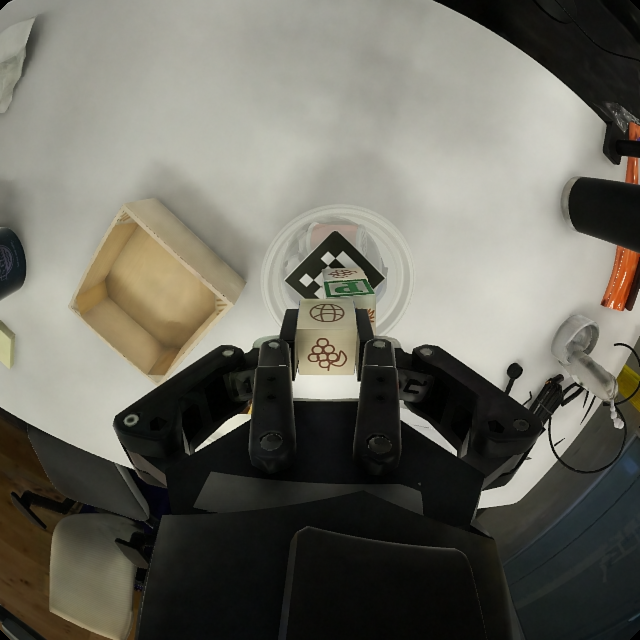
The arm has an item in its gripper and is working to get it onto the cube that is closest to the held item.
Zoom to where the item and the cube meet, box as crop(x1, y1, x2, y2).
crop(220, 220, 400, 400)
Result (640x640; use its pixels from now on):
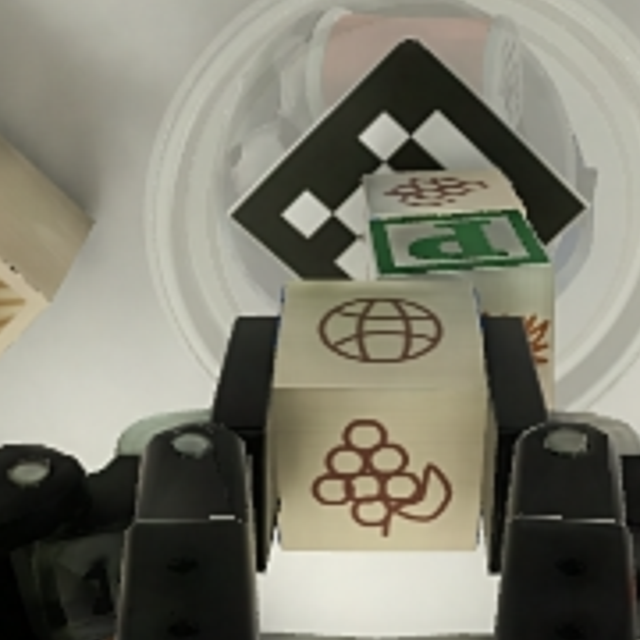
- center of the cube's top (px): (468, 351)
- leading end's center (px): (378, 359)
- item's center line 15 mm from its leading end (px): (379, 414)
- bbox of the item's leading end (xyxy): [283, 278, 475, 433]
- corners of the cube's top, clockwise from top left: (374, 275), (556, 261), (554, 421), (384, 436)
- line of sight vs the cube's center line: 26.4°
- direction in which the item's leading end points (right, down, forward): [0.01, -0.55, 0.84]
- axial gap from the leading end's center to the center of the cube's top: 6 mm
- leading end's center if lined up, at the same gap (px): (473, 366)
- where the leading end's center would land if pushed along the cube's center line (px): (376, 344)
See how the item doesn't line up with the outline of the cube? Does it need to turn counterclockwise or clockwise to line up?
counterclockwise
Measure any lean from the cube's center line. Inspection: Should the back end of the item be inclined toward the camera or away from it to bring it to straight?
The back end should be inclined 6.8° toward the camera.
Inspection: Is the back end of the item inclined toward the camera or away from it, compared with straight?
The back end is inclined 6.8° away from the camera.
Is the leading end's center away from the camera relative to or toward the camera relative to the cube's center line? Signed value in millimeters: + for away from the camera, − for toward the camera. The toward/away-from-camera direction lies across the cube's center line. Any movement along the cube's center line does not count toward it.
-5
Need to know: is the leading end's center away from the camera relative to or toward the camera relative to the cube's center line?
toward
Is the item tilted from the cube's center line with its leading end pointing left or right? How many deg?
right, 5.3°
